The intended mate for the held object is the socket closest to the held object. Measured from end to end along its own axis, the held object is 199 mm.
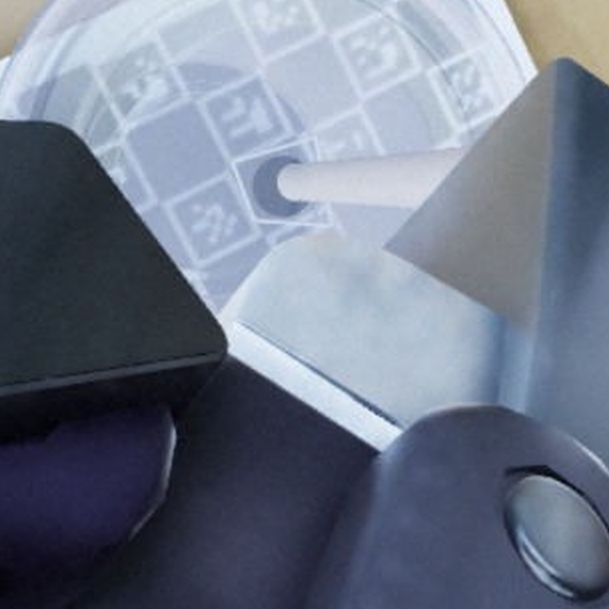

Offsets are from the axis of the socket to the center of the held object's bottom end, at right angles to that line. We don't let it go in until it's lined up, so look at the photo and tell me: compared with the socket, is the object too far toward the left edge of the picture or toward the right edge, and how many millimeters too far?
Toward the left edge, 3 mm
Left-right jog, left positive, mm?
-3 mm
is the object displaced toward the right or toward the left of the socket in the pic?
toward the left
